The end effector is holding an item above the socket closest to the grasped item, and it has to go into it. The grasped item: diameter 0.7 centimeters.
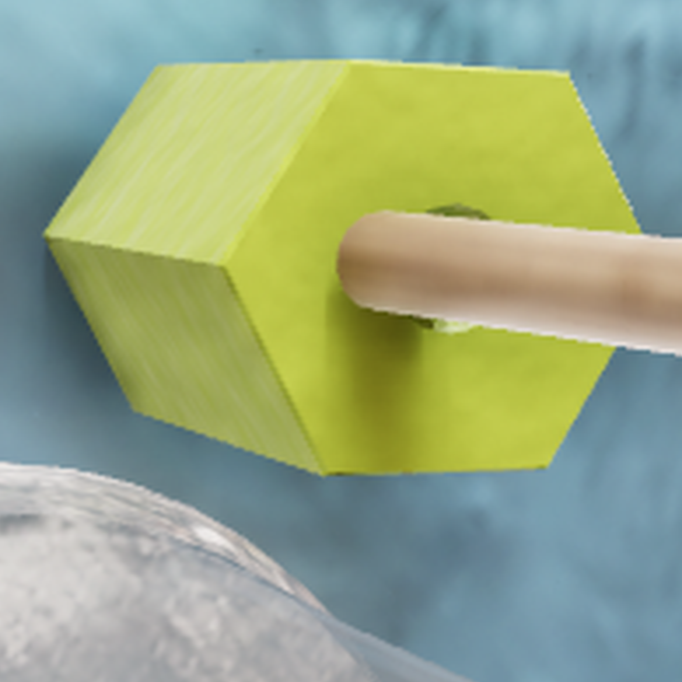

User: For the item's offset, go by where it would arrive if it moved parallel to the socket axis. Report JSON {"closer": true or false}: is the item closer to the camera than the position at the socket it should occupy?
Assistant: {"closer": true}

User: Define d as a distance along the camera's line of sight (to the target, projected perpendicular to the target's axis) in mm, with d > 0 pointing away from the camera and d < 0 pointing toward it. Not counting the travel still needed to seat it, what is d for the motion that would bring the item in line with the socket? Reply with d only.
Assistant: 6

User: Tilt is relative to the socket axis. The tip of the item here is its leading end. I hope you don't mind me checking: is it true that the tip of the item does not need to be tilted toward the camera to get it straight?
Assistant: Yes

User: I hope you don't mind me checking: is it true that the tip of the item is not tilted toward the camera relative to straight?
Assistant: No
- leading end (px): (376, 259)
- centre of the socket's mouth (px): (452, 268)
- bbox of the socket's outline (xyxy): [391, 203, 511, 334]
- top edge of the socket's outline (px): (463, 204)
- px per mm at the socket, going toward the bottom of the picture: 13.9

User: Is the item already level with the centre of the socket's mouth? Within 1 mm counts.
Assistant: yes
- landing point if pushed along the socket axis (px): (372, 259)
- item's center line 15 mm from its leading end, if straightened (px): (458, 271)
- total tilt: 8 degrees
